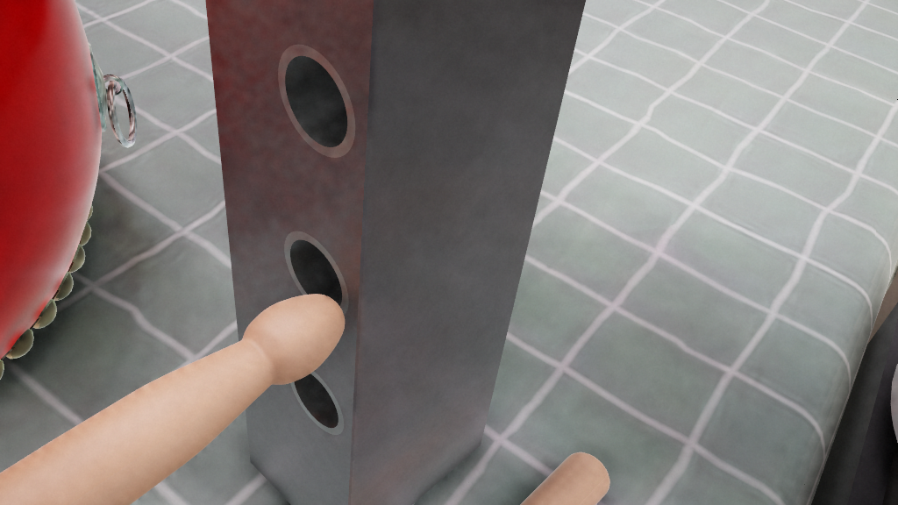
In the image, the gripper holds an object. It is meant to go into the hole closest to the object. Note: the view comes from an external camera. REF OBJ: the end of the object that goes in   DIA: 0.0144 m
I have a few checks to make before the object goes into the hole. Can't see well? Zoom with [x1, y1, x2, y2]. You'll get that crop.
[60, 65, 500, 505]
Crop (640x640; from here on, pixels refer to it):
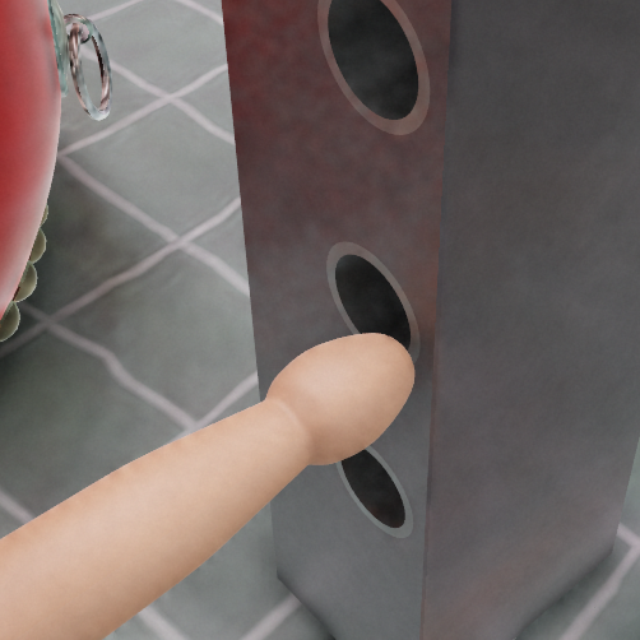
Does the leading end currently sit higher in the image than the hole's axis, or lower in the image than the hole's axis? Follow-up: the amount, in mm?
Lower, 7.6 mm
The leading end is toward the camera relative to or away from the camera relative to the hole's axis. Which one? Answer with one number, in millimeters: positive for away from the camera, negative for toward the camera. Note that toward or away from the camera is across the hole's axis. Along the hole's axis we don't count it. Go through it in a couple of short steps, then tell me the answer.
Leading end at [402, 354], hole at [372, 306]
Gap along the axis ≈ 2.9 mm
Pushed straight in, it lands at [418, 344]
Its miss has a component of 19.7 px toward the camera
Scale that way ≈ 3.46 px/mm
Offset = 19.7 / 3.46 = 5.7 mm
So: -5.7
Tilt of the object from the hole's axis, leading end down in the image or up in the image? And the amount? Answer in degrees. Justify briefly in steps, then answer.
Leading end at [402, 354]
30 mm back along its center line: [209, 483]
If it were straight, that would be at [206, 479]
The difference has a component of 5.4 px down in the image
At about 8.57 px/mm, that's 5.4 / 8.57 = 0.6 mm
Its back end leans asin(0.6 / 30) = 1° that way, so its leading end points up in the image
So: Up, 1 degree
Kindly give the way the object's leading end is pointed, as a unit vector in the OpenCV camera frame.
[0.67, -0.46, 0.58]
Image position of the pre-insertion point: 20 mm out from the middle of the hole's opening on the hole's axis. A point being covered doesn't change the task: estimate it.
[249, 379]
